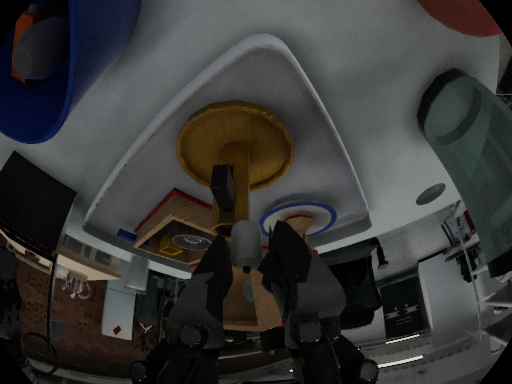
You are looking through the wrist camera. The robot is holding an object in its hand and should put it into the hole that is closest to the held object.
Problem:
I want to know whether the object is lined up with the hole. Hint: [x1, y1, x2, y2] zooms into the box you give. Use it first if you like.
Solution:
[200, 170, 320, 290]
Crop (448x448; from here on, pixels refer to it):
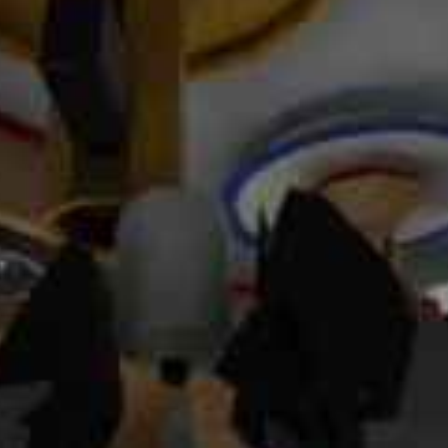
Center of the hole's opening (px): [112, 231]
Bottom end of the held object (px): [175, 211]
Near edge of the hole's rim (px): [111, 204]
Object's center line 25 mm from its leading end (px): [174, 369]
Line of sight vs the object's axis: 58.9°
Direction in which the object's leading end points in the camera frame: [-0.02, -0.76, 0.65]
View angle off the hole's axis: 65.5°
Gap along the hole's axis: 2 mm
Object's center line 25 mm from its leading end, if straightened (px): [175, 373]

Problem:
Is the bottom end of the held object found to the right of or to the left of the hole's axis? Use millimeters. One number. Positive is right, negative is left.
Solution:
10

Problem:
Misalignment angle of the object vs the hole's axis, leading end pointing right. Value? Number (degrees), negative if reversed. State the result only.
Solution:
0.7

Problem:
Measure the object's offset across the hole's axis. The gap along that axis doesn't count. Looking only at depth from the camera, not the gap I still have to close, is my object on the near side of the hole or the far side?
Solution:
It's on the near side.

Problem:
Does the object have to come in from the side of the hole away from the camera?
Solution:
No

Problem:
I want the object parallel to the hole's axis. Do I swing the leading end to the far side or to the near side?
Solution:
Near side
